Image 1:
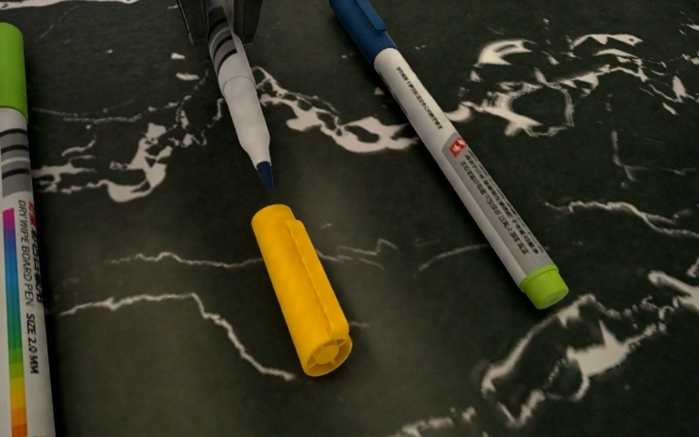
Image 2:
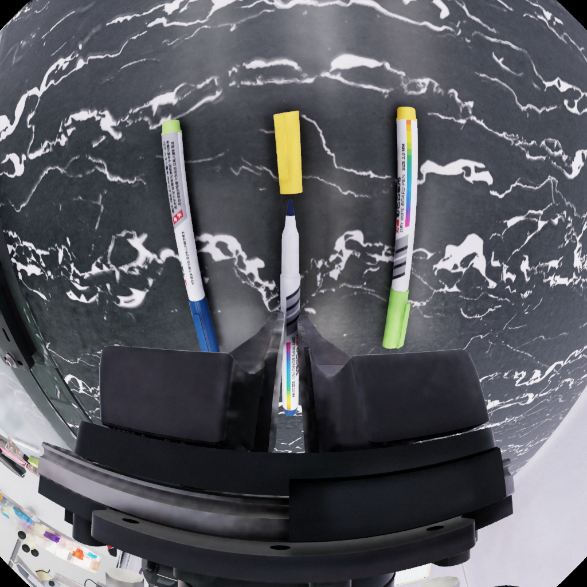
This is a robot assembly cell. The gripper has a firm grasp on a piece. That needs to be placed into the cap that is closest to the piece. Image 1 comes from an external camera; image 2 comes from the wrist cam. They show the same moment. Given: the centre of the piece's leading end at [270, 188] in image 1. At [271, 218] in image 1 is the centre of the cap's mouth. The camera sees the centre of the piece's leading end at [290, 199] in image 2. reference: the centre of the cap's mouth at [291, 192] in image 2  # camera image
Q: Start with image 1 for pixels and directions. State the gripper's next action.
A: Swing the piece's back end 4 deg left, pivoting on its leading end. Shift the piece 2.6 mm left and 8.7 mm away from the camera. Then guide it straight in.
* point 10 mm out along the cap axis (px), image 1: [260, 190]
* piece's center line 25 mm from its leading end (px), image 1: [248, 118]
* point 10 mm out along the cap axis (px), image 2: [292, 212]
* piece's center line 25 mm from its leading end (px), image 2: [290, 251]
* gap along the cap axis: 2.3 mm
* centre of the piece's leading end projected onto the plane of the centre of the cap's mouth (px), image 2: [290, 194]
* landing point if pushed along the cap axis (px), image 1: [273, 194]
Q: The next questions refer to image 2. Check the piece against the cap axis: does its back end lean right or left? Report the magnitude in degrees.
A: 4 deg left
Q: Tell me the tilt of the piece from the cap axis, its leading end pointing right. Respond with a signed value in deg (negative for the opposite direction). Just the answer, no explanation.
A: 4
